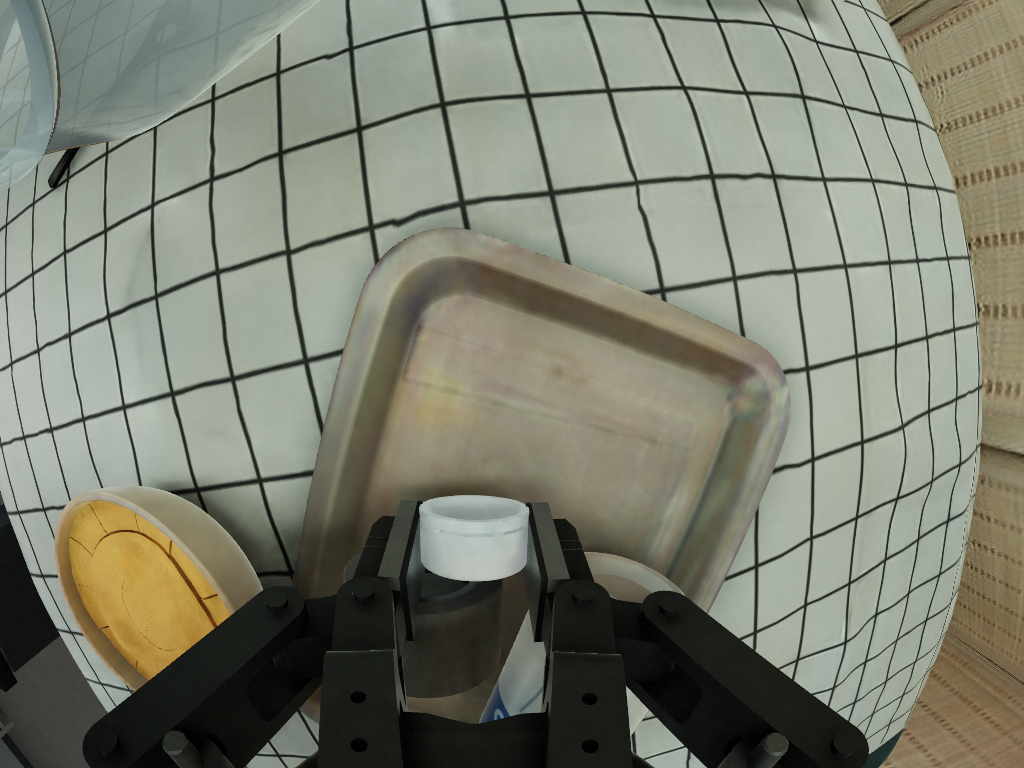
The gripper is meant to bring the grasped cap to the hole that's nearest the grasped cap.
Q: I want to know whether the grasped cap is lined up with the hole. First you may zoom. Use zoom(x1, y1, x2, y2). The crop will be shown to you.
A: zoom(290, 390, 640, 740)
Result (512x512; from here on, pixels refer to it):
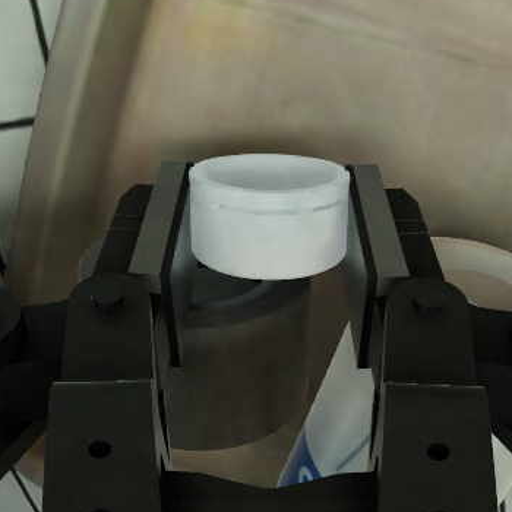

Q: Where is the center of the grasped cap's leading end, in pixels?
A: (268, 251)

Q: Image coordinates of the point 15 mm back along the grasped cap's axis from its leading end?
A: (269, 179)

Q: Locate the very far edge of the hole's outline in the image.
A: (197, 231)

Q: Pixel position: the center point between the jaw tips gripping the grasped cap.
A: (268, 219)

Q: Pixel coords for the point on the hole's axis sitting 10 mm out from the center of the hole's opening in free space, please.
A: (193, 222)

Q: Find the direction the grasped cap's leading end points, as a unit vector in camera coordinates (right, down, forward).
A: [-0.03, 1.00, -0.03]

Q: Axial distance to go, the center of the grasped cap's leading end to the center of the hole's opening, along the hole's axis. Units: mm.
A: 7 mm

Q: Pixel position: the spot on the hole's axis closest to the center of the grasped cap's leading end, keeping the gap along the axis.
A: (193, 233)

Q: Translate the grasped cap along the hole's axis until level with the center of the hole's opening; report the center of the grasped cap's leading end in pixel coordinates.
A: (268, 283)

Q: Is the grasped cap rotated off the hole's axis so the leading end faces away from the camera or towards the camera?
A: towards

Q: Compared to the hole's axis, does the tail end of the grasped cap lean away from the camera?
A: yes

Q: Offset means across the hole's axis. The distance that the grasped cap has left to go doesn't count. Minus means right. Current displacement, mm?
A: -15 mm

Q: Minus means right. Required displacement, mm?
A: 15 mm

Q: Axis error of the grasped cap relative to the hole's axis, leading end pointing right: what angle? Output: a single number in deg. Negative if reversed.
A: -0.5

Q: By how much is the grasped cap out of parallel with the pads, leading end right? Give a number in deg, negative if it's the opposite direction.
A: -0.2

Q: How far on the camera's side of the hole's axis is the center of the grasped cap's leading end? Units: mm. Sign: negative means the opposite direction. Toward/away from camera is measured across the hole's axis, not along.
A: 8

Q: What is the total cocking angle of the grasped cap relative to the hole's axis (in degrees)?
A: 7.2°
